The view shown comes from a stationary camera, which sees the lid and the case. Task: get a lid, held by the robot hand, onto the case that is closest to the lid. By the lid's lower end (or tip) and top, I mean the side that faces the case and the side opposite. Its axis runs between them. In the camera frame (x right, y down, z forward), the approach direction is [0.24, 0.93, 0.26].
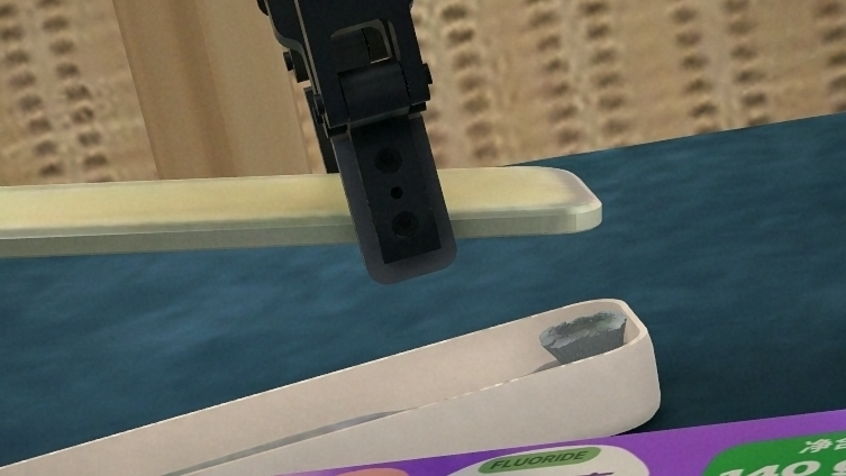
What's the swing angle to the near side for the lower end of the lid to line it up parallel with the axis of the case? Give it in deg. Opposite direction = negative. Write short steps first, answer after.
Lower end at [190, 225]
10 mm back along its center line: [189, 185]
If it were straight, that would be at [179, 187]
The difference has a component of 0.1 px to the far side
At about 0.95 px/mm, that's 0.1 / 0.95 = 0.1 mm
Its top leans asin(0.1 / 10) = 1° that way, so its lower end points to the near side
Answer: -1
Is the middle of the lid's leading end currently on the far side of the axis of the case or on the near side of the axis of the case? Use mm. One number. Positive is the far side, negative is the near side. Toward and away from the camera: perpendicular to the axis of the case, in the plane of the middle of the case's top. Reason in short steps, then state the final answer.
Lower end at [190, 225], case at [261, 422]
Gap along the axis ≈ 52.9 mm
Pushed straight on, it lands at [246, 424]
Its miss has a component of 2.8 px to the far side
Scale that way ≈ 1.21 px/mm
Offset = 2.8 / 1.21 = 2.3 mm
Answer: 2.3
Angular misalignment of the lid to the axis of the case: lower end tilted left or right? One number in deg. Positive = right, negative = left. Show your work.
Lower end at [190, 225]
10 mm back along its center line: [189, 185]
If it were straight, that would be at [179, 187]
The difference has a component of 9.8 px right
At about 4.11 px/mm, that's 9.8 / 4.11 = 2.4 mm
Its top leans asin(2.4 / 10) = 14° that way, so its lower end points left
Answer: -14
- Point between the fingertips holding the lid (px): [395, 230]
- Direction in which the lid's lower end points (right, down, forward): [0.01, 0.97, 0.23]
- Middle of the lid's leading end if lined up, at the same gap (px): [205, 223]
